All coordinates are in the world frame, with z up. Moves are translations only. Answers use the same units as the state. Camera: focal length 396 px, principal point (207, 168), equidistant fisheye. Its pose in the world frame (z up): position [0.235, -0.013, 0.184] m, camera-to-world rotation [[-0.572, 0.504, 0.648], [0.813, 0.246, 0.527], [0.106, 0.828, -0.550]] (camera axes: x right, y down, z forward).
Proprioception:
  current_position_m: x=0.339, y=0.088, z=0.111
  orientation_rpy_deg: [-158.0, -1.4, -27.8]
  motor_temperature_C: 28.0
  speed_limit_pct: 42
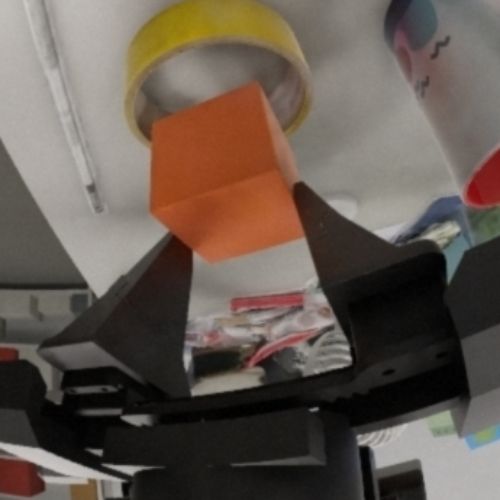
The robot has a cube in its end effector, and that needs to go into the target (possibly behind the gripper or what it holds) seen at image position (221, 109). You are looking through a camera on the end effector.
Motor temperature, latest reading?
28.0 C
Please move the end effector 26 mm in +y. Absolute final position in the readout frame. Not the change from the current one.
x=0.339, y=0.114, z=0.111
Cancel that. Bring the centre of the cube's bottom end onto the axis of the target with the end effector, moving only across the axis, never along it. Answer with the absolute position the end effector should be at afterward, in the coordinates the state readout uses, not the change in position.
x=0.332, y=0.081, z=0.111
